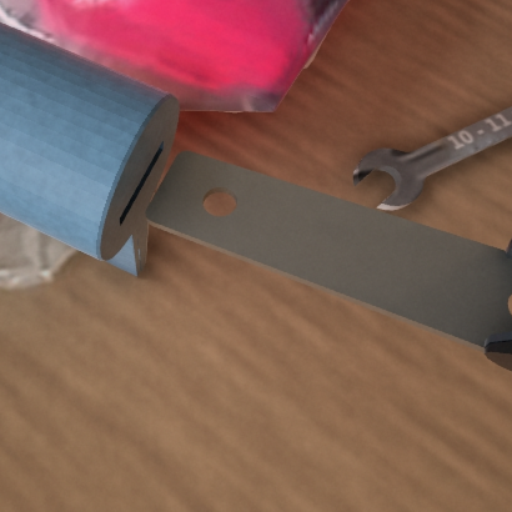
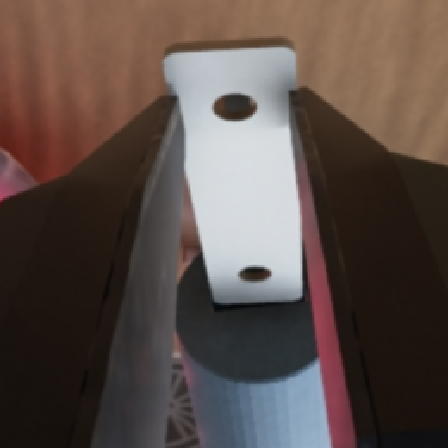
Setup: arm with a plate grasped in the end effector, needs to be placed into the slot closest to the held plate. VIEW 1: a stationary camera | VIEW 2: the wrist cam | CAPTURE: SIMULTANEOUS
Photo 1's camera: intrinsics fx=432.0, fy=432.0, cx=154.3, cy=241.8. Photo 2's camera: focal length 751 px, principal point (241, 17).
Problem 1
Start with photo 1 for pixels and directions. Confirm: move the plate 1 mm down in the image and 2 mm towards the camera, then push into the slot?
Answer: Not yet. That move goes the wrong way. Tilt the plate's tail end 5 degrees down in the image and 9 degrees away from the camera, pivoting on its leading end. Roll it 4 degrees counterclockwise, as seen from its tail end. Shift the plate 1 mm down in the image and 2 mm away from the camera. Then guide it straight in.

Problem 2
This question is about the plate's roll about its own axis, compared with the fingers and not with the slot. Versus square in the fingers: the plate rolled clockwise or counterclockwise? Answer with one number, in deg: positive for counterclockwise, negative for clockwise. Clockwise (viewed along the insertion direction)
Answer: -1
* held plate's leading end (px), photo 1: (162, 184)
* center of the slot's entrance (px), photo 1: (142, 182)
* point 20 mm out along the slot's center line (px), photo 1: (242, 227)
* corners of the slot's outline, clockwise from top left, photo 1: (163, 139), (162, 149), (120, 226), (119, 219)
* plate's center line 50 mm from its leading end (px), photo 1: (472, 291)
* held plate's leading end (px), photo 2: (257, 297)
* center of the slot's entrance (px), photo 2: (258, 298)
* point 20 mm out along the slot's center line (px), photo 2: (250, 227)
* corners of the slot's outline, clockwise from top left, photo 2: (210, 295), (304, 284), (307, 301), (211, 312)
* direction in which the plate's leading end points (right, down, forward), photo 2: [0.07, 0.70, 0.71]
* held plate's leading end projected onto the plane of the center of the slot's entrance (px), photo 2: (259, 310)
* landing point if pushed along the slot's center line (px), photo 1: (142, 175)
